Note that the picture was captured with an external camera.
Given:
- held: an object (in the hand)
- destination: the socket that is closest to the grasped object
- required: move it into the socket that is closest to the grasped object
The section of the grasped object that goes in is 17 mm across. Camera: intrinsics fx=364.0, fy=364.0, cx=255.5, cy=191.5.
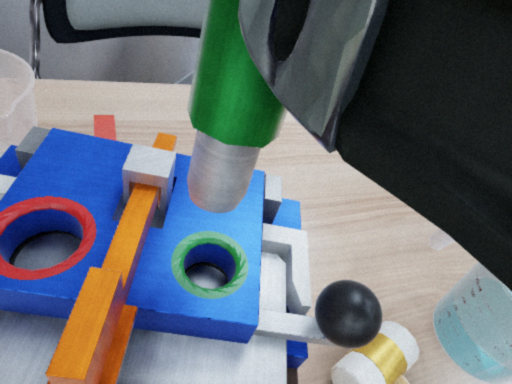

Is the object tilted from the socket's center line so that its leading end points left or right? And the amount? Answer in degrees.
left, 1°
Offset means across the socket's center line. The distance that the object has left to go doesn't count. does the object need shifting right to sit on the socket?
yes
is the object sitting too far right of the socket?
no
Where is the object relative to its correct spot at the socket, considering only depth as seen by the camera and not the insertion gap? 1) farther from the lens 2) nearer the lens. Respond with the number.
1
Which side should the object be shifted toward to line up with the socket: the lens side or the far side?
the lens side
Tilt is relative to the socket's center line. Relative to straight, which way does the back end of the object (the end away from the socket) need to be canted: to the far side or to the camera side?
Camera side
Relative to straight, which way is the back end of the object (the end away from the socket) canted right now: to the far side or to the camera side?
Far side
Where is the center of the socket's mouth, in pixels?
(210, 262)
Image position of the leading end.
(213, 197)
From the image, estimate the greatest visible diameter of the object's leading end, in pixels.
53 px
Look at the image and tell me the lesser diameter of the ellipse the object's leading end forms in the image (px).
31 px
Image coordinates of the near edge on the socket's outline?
(204, 288)
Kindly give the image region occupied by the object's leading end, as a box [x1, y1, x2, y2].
[187, 182, 239, 214]
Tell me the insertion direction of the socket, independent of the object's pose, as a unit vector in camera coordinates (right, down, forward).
[-0.23, 0.66, 0.71]
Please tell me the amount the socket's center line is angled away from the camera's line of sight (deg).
32°
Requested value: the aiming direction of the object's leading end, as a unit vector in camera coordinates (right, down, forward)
[-0.27, 0.79, 0.55]
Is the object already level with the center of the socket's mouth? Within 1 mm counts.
no
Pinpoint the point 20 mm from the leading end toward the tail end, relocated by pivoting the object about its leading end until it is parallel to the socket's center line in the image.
(226, 144)
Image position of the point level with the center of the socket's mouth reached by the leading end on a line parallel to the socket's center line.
(200, 257)
